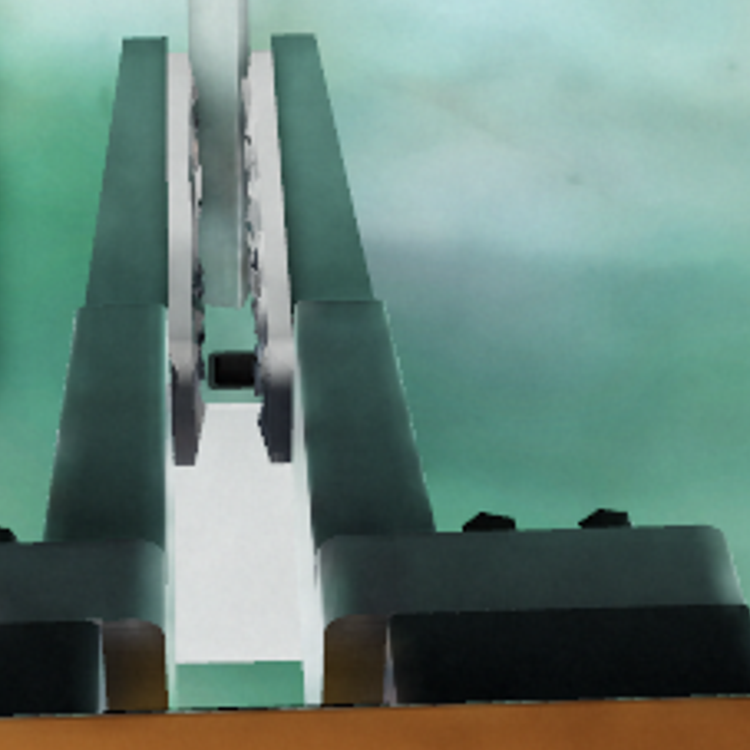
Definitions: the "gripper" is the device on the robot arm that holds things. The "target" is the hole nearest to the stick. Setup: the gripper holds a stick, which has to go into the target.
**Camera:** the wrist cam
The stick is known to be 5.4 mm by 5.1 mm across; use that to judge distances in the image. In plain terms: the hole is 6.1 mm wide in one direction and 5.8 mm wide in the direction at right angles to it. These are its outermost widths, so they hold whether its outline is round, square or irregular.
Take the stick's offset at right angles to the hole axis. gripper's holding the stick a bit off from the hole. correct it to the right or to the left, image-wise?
to the right
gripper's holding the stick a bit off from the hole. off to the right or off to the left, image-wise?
to the left
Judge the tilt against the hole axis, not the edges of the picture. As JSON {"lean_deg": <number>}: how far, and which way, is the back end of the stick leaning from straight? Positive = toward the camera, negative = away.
{"lean_deg": 3}
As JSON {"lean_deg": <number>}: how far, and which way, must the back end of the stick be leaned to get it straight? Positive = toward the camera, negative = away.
{"lean_deg": -3}
